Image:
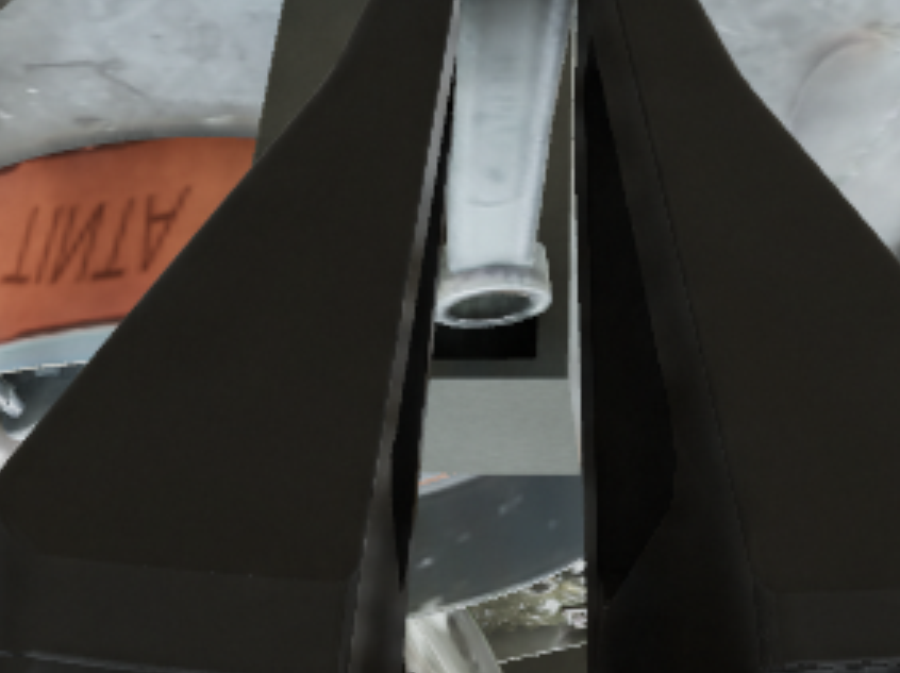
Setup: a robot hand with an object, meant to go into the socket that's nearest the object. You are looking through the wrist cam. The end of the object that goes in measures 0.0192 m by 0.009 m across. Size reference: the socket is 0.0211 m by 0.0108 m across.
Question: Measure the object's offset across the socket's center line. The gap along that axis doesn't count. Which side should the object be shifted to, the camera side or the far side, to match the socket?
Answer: The camera side, 2 mm.
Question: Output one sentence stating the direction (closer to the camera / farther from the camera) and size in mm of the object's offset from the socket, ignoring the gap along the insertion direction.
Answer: The object is 2 mm farther from the camera.
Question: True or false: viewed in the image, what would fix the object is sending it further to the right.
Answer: False
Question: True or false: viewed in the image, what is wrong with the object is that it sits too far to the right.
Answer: True
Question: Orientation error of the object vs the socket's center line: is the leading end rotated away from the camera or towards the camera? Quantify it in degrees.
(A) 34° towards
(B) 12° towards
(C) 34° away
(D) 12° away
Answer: D
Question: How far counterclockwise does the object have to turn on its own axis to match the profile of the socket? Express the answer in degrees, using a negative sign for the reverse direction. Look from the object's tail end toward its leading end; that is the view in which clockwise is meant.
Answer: -9
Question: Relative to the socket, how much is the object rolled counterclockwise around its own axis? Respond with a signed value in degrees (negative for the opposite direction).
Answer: +9
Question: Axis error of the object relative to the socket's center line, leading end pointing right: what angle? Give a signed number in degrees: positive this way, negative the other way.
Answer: -6
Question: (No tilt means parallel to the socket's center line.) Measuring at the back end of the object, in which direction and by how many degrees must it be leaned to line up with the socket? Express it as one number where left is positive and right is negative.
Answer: +6°
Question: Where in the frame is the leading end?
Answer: [484, 301]
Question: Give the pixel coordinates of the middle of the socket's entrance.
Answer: [473, 329]
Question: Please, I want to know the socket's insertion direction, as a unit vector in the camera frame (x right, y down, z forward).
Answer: [0.08, 0.64, 0.76]
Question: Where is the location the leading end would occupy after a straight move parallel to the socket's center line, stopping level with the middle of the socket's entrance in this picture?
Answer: [487, 313]
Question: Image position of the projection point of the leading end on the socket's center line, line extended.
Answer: [470, 317]
